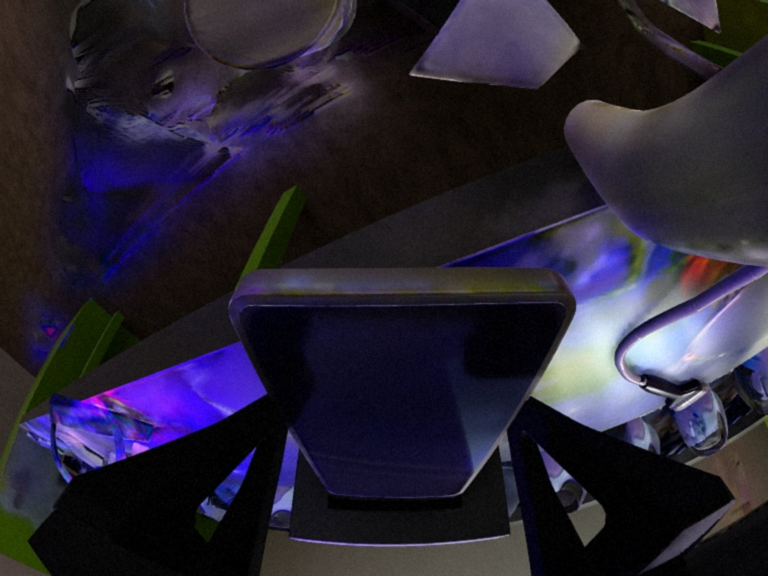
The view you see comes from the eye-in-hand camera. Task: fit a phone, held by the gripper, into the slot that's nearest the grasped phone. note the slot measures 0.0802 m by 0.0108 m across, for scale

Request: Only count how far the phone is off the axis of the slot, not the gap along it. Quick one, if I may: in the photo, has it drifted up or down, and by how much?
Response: Up, 7.4 mm
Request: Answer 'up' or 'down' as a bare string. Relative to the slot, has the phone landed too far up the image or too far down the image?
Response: up
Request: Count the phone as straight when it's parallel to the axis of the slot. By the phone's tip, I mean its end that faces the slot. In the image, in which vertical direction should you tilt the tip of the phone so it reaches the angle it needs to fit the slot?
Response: Up
